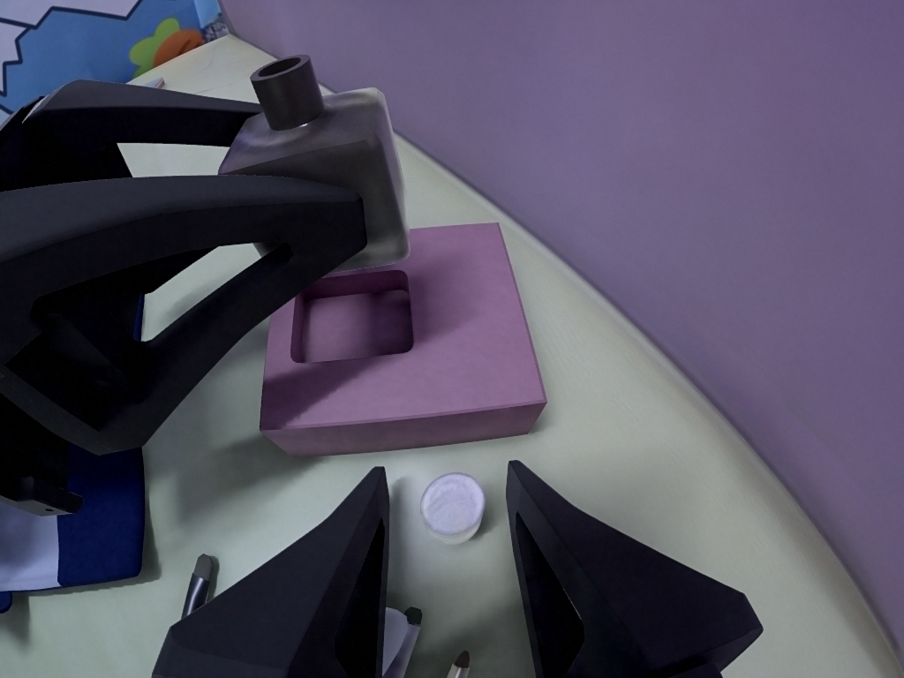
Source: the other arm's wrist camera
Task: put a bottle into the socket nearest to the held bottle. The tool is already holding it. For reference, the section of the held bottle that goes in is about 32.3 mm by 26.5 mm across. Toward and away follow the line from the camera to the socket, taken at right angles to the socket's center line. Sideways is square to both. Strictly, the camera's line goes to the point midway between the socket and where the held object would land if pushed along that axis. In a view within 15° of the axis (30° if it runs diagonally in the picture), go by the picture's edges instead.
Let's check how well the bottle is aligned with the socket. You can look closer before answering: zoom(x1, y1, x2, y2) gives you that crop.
zoom(110, 0, 630, 520)
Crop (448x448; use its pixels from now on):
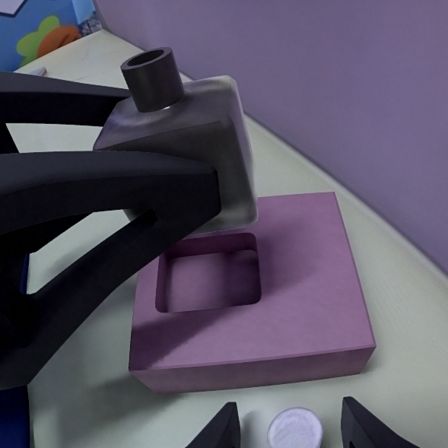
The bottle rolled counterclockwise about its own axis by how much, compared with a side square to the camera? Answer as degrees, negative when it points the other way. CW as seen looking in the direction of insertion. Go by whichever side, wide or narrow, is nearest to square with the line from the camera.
-17
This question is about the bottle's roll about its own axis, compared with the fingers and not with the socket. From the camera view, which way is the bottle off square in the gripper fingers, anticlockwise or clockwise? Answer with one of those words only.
clockwise
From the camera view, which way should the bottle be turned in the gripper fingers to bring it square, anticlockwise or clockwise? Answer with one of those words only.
anticlockwise
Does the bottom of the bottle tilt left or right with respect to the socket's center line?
Right
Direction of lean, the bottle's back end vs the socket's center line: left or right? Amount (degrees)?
4° left
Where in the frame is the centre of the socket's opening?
[206, 270]
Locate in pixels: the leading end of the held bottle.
[200, 201]
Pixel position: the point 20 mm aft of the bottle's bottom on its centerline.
[180, 144]
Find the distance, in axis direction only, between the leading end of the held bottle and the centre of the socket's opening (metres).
0.0319
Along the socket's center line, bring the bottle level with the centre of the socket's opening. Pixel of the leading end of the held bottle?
[218, 267]
